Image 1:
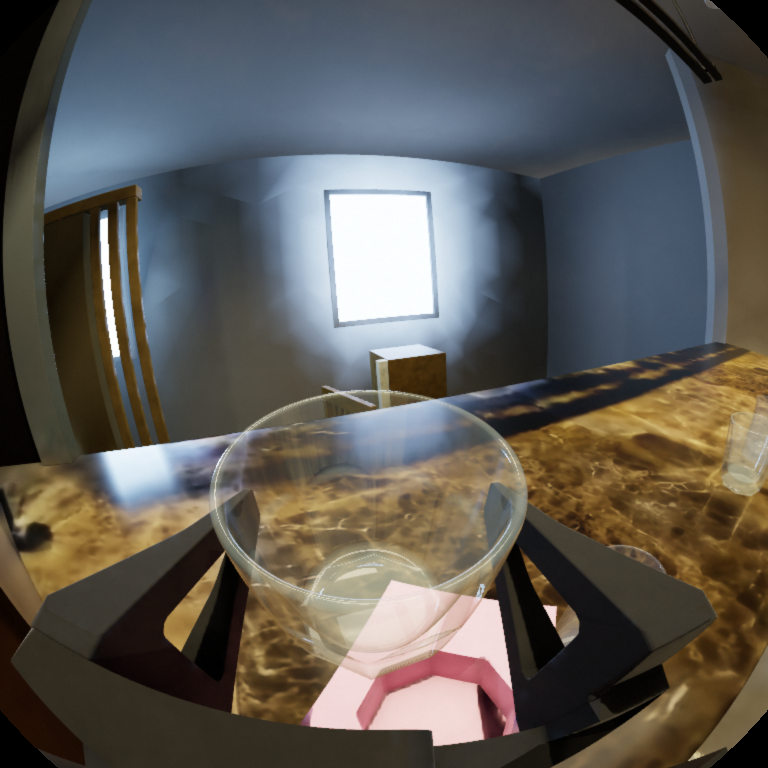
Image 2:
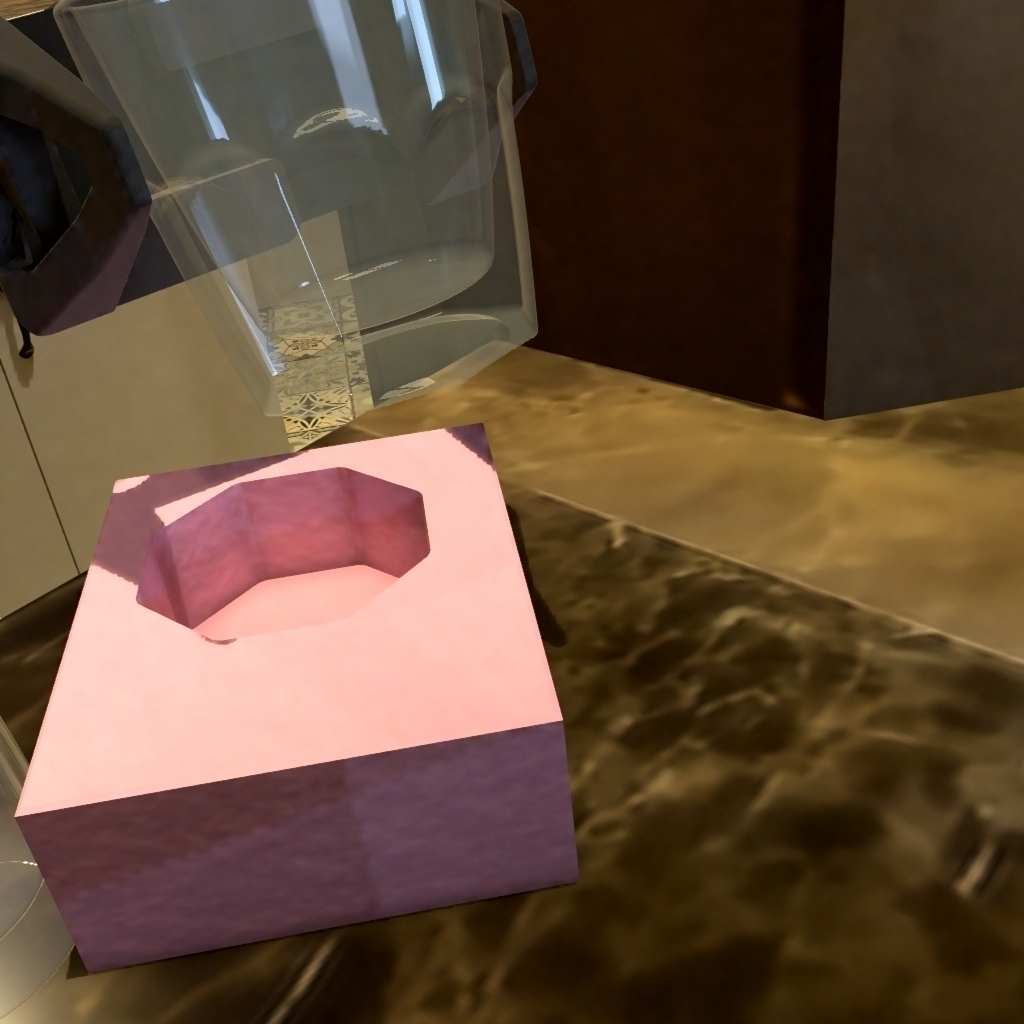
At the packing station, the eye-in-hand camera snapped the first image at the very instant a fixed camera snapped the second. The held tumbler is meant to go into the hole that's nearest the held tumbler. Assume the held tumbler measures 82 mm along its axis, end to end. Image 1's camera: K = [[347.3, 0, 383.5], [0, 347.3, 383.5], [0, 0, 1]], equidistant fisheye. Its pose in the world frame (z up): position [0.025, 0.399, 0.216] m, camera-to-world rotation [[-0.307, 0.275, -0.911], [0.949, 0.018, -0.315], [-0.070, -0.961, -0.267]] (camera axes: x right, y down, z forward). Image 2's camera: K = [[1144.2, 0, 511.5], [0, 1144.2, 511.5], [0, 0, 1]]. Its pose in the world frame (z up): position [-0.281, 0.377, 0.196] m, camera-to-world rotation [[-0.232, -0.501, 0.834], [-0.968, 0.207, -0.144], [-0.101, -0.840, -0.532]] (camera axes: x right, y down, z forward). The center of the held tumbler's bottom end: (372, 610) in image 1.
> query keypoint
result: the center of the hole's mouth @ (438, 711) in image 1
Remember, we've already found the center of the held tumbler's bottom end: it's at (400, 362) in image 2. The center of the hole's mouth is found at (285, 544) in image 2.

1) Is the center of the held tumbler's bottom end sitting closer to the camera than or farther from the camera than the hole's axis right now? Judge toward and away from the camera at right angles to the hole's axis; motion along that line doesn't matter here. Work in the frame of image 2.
Closer

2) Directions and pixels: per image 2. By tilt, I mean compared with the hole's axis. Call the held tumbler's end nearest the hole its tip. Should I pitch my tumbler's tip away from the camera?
Yes.
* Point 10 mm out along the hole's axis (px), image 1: (439, 704)
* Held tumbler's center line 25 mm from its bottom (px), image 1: (371, 581)
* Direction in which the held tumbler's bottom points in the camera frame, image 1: [-0.01, 0.90, 0.44]
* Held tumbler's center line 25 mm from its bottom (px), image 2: (363, 248)
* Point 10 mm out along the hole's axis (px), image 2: (277, 510)
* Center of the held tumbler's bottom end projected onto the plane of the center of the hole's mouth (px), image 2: (432, 558)
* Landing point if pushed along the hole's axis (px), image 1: (381, 665)

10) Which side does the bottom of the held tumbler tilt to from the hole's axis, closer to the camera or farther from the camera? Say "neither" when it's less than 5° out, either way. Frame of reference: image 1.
Farther

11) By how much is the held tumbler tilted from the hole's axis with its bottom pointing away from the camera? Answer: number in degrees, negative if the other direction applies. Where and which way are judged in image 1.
10.8
